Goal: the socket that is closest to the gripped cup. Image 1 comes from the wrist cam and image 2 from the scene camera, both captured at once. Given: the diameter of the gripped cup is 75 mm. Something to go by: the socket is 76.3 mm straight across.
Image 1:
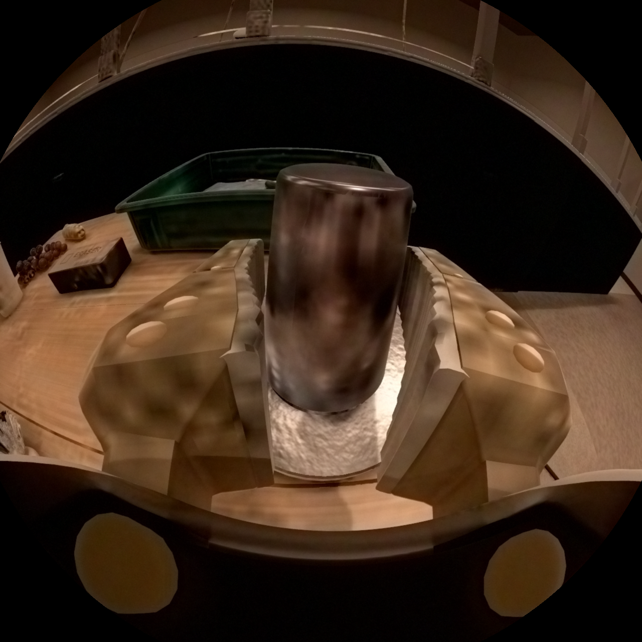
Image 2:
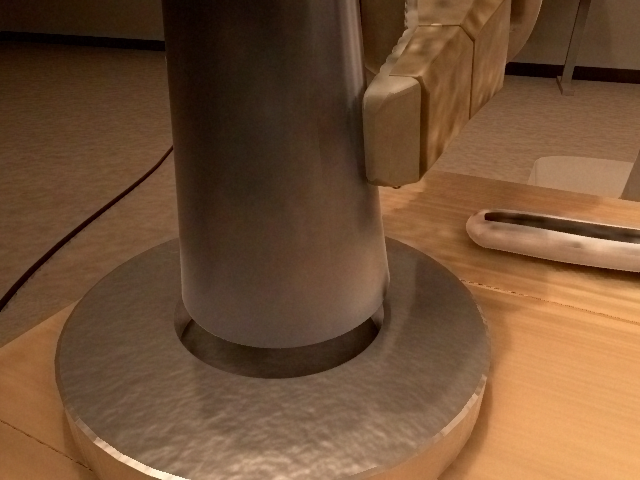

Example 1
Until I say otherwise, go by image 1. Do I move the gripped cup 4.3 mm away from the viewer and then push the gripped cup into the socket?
Not yet. Tilt the gripped cup's top 5.4 degrees toward the viewer, pivoting on its leading end. Then make that move, and push it straight in.
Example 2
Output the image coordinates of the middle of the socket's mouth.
(323, 359)
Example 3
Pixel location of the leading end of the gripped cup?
(324, 356)
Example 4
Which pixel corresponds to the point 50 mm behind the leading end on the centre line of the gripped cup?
(332, 289)
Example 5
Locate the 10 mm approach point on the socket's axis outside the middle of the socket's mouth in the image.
(324, 350)
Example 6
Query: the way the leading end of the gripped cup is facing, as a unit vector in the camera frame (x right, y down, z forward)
[-0.07, 0.72, 0.69]
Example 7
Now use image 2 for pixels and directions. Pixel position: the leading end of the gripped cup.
(286, 275)
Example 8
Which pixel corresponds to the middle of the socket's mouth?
(280, 304)
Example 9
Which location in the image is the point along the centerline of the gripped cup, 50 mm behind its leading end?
(275, 146)
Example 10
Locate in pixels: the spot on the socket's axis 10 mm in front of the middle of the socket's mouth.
(279, 281)
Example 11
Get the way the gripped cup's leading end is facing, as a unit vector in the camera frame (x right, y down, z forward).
[0.03, 0.85, 0.53]
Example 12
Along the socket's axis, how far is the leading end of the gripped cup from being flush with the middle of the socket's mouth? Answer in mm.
10.3 mm
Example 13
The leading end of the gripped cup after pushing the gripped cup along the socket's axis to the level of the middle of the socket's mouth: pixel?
(286, 299)
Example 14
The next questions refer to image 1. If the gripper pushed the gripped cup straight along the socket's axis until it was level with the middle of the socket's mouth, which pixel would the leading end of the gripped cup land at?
(323, 365)
